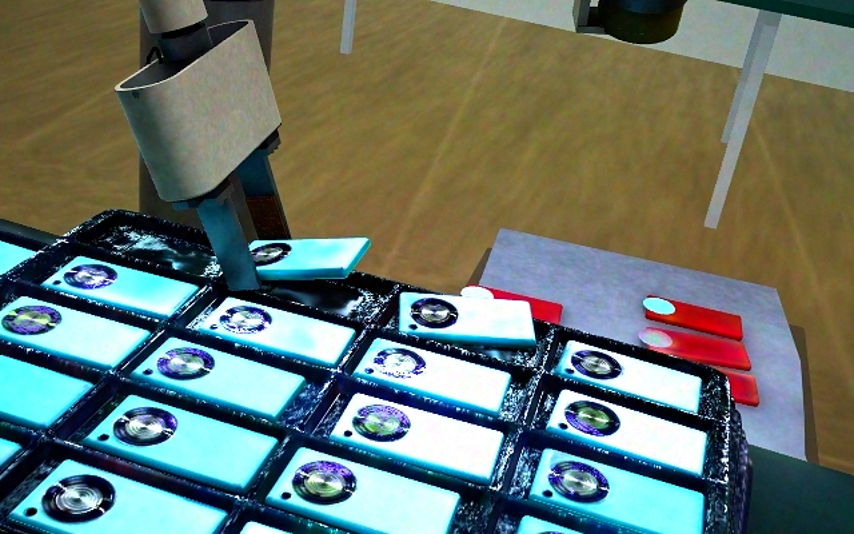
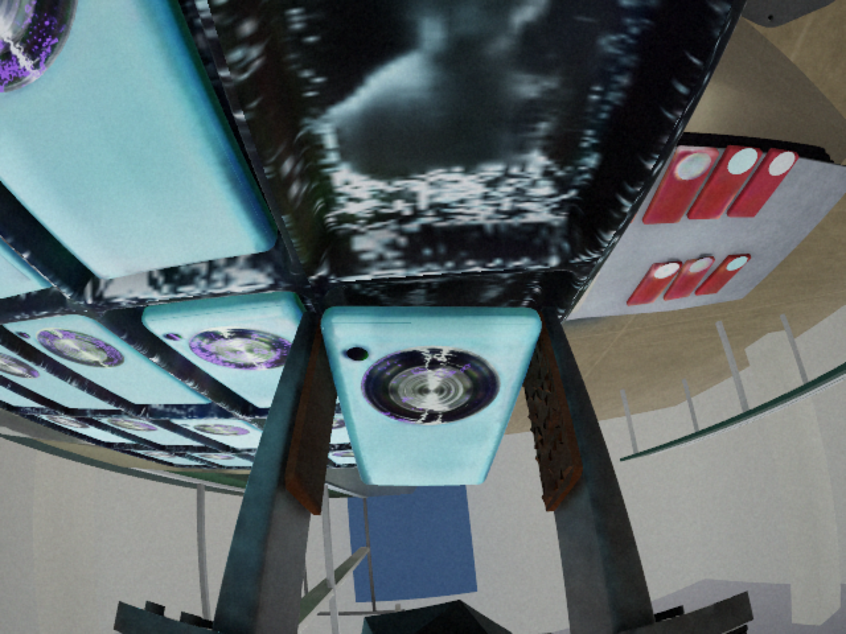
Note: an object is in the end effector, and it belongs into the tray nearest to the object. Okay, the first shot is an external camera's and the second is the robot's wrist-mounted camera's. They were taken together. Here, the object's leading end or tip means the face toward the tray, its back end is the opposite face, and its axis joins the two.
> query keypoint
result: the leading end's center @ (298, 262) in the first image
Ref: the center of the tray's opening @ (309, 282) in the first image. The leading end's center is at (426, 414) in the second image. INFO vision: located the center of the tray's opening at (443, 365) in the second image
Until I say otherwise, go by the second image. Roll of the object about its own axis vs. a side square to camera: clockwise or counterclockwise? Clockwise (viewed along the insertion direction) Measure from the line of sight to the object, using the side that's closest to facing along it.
clockwise
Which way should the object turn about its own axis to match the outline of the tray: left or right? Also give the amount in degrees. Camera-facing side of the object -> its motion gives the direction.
left, 1 deg
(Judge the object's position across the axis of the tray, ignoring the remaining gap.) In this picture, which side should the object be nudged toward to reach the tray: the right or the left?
It should be nudged toward the right.
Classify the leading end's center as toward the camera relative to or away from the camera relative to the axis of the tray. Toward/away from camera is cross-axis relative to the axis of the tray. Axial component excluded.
toward
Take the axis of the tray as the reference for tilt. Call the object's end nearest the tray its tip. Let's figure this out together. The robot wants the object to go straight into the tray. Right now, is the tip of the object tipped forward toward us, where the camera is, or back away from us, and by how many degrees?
Back away from us, 18 degrees.
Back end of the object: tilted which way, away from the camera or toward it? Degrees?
Toward the camera, 18°
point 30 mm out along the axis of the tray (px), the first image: (312, 249)
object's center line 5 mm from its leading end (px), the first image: (296, 256)
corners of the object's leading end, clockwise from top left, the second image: (321, 303), (540, 305), (484, 472), (362, 472)
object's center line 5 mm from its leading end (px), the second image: (426, 427)
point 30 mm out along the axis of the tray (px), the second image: (452, 443)
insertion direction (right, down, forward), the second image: [-0.09, -0.89, 0.44]
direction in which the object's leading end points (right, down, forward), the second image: [-0.01, -0.72, 0.70]
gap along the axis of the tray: 20.1 mm
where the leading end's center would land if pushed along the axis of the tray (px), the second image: (421, 360)
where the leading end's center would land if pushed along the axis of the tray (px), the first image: (296, 284)
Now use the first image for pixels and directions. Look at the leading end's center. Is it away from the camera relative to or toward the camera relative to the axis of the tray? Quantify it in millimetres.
toward, 5.3 mm
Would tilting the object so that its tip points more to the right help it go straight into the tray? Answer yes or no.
no
